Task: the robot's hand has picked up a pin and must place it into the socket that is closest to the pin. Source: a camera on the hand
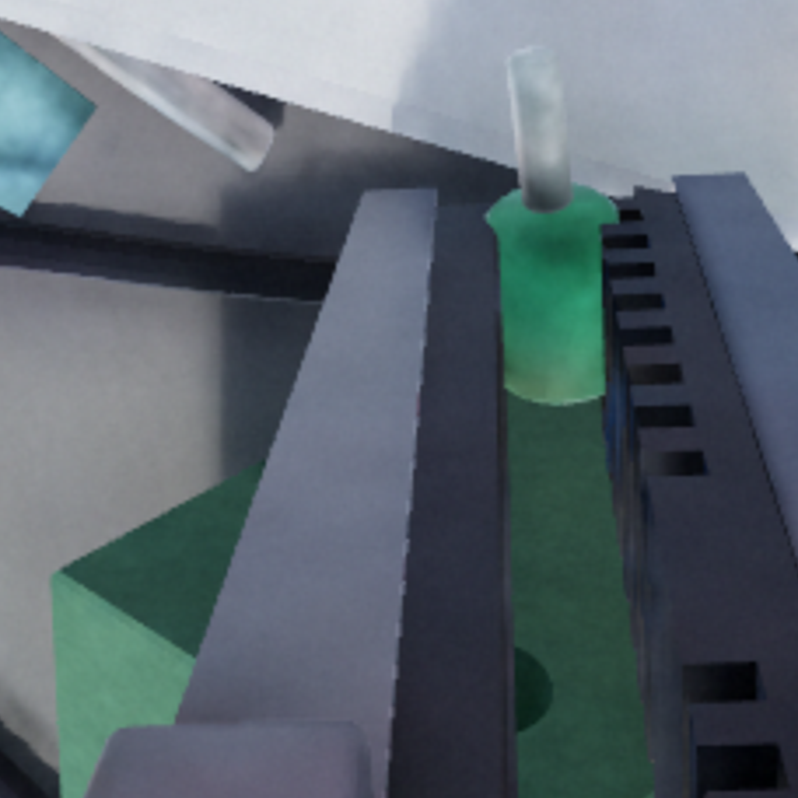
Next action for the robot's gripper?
Tilt the pin's rear end 10 degrees right, pivoting on its leading end. Shift the pin 3.4 mm left. Then push it straight in.
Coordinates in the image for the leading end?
(565, 374)
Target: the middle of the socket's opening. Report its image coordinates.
(472, 685)
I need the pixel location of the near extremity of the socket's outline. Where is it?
(466, 739)
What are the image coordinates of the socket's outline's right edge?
(553, 693)
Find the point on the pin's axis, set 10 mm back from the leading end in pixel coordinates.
(546, 187)
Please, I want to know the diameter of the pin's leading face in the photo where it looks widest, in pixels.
143
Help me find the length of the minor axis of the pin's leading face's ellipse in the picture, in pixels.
70
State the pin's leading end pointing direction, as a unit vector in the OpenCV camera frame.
[0.13, 0.88, 0.45]
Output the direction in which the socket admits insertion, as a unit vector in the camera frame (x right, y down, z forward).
[-0.04, 0.88, 0.47]
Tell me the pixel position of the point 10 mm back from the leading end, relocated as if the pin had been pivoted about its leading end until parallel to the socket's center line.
(583, 188)
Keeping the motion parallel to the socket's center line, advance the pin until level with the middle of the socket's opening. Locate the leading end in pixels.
(536, 687)
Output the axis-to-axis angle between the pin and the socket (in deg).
10
